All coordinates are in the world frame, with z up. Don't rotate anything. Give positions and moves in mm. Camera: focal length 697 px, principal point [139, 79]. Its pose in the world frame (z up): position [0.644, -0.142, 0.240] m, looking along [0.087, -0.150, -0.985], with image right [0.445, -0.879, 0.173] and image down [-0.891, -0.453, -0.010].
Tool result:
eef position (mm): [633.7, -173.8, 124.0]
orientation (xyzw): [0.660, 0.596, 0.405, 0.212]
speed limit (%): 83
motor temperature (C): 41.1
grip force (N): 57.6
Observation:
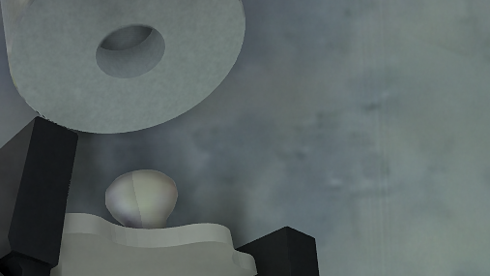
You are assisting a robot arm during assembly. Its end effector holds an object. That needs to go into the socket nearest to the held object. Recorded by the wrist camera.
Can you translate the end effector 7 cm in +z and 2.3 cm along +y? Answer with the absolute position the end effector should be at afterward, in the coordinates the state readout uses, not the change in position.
[633.7, -150.8, 194.0]

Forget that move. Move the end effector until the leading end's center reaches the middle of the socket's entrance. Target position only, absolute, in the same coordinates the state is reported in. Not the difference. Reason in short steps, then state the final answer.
Now at [633.7, -173.8, 124.0]
Move by [21.9, 8.0, -25.9]
x: 633.7 + 21.9 = 655.6
y: -173.8 + 8.0 = -165.8
z: 124.0 - 25.9 = 98.1
=> [655.6, -165.8, 98.1]
